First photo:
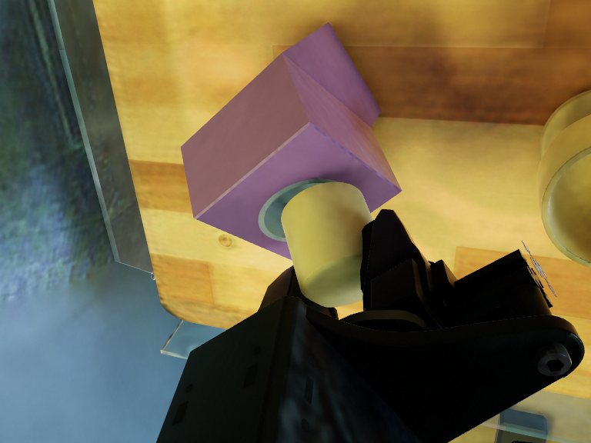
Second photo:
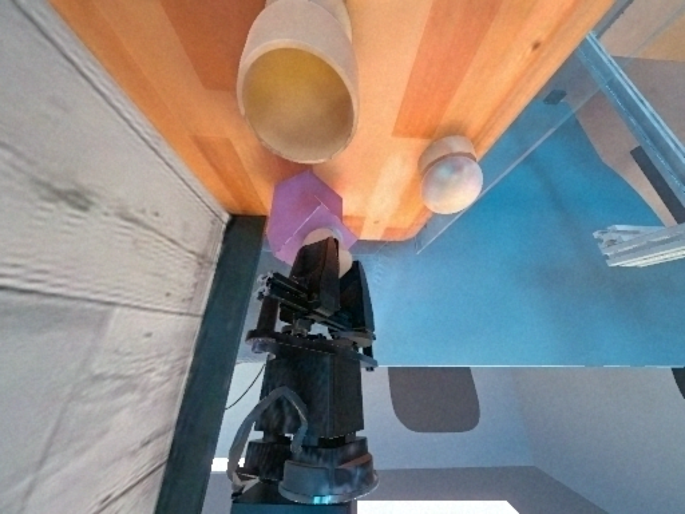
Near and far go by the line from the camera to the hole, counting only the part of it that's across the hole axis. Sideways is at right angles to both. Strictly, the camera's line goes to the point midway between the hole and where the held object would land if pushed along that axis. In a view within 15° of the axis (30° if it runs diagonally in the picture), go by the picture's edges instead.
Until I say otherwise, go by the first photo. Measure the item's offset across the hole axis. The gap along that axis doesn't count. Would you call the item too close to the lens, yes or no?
Yes

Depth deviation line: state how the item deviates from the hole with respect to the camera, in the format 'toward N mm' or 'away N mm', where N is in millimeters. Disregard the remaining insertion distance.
toward 4.1 mm

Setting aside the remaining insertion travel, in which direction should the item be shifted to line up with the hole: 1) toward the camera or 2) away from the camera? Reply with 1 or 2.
2

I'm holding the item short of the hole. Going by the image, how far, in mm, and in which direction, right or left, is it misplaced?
5.5 mm, right

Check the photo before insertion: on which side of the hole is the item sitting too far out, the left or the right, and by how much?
The right, 5.5 mm
